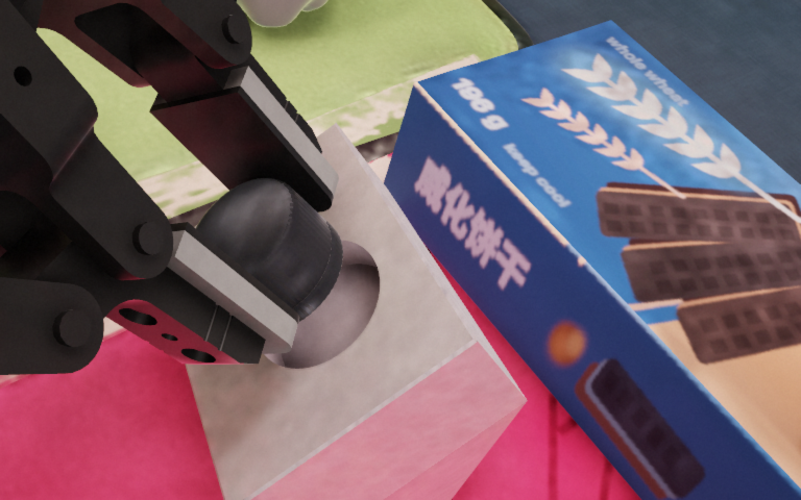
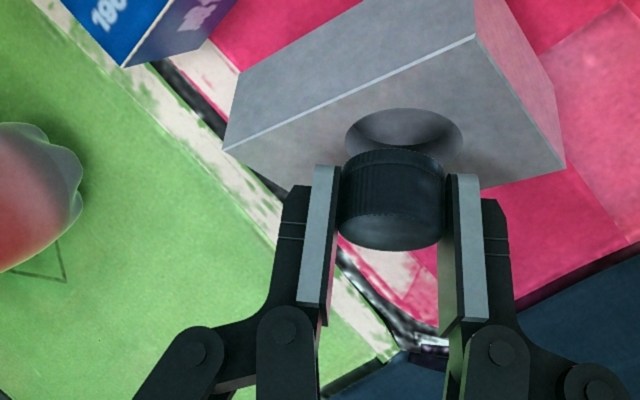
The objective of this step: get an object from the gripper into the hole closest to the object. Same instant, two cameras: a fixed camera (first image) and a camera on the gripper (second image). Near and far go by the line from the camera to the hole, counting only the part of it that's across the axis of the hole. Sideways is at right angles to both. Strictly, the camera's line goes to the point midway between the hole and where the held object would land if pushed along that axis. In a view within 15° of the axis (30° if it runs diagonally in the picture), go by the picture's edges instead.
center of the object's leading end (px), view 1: (289, 275)
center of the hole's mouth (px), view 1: (314, 301)
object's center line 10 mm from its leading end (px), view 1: (261, 251)
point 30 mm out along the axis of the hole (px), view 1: (235, 229)
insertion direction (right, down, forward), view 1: [0.43, 0.52, 0.74]
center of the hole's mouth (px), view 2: (402, 145)
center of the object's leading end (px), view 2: (392, 173)
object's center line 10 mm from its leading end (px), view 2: (391, 207)
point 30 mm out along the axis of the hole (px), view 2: (400, 245)
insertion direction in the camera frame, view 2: [0.10, -0.88, 0.46]
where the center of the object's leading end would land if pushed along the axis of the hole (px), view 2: (393, 149)
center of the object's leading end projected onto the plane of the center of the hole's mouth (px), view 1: (308, 293)
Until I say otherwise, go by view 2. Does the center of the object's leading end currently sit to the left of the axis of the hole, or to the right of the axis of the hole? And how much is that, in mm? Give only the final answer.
2 mm left
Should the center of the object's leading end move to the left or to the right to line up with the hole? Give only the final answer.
right
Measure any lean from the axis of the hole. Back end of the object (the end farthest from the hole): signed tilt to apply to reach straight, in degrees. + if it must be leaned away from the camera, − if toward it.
-3°
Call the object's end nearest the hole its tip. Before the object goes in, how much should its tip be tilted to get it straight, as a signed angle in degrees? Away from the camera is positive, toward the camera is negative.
+3°
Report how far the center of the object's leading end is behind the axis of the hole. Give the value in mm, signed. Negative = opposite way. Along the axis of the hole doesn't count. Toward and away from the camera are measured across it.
2
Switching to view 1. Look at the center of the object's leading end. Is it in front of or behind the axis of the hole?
behind
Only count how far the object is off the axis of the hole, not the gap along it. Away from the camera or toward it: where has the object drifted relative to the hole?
Away from it
